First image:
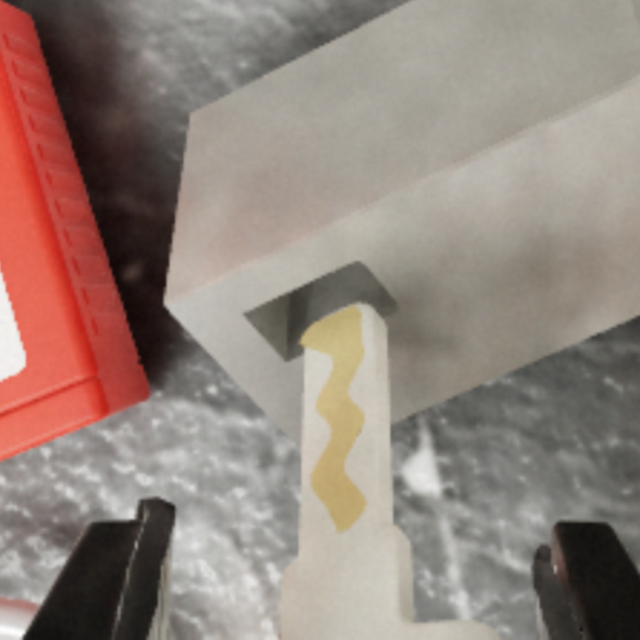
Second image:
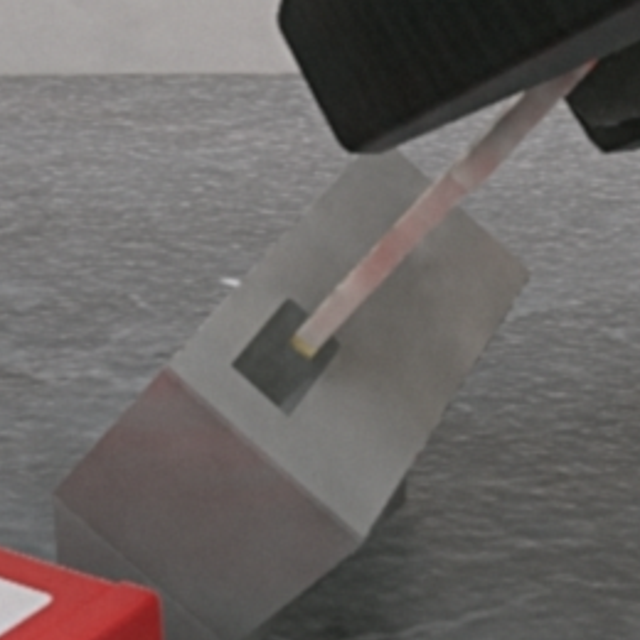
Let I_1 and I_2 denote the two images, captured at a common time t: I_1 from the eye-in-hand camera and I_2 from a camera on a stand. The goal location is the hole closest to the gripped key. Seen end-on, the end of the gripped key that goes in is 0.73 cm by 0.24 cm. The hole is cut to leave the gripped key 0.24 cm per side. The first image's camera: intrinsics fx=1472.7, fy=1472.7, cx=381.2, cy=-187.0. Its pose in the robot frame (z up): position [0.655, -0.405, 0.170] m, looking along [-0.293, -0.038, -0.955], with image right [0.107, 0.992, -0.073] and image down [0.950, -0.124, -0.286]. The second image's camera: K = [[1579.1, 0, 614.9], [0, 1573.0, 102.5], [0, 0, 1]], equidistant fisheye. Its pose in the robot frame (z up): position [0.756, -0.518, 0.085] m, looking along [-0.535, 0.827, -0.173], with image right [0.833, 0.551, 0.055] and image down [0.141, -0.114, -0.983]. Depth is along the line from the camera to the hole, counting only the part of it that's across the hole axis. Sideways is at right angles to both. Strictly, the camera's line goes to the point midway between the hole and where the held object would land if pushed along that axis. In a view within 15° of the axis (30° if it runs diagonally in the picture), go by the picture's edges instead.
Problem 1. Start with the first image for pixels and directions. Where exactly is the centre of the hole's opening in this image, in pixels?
(322, 311)
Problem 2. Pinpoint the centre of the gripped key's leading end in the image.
(343, 317)
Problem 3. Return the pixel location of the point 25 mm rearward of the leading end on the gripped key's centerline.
(343, 583)
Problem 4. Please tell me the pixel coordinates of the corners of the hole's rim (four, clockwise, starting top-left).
(241, 313), (359, 258), (402, 309), (286, 362)
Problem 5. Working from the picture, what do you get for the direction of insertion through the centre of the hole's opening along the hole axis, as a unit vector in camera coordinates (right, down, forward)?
[-0.02, -0.47, 0.88]
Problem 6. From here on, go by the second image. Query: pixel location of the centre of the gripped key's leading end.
(307, 339)
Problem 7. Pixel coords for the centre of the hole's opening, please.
(288, 354)
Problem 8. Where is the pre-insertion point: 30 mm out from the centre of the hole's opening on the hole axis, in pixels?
(474, 169)
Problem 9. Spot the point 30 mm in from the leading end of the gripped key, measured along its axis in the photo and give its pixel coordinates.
(490, 144)
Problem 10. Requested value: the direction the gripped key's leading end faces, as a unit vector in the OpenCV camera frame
[-0.61, 0.62, 0.49]
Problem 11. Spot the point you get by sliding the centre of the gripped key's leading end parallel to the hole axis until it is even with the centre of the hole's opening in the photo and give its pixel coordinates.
(300, 346)
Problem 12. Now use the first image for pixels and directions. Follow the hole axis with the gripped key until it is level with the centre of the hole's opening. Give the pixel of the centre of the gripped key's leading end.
(343, 305)
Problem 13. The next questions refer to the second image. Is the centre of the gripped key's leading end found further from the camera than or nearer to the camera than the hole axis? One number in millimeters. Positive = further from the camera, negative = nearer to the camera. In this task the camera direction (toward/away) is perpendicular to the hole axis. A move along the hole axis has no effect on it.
1.9
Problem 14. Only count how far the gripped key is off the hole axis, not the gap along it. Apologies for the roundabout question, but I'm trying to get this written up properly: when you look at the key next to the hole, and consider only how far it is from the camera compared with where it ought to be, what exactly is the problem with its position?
It's too far from the camera
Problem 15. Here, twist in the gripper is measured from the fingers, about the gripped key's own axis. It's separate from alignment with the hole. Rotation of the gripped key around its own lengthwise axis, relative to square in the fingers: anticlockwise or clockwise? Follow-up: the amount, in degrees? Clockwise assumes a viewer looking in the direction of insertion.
anticlockwise, 31 degrees
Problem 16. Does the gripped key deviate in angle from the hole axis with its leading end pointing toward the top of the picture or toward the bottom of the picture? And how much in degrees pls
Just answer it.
down, 2 degrees
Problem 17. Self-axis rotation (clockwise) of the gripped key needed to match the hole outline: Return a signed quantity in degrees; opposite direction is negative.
-1
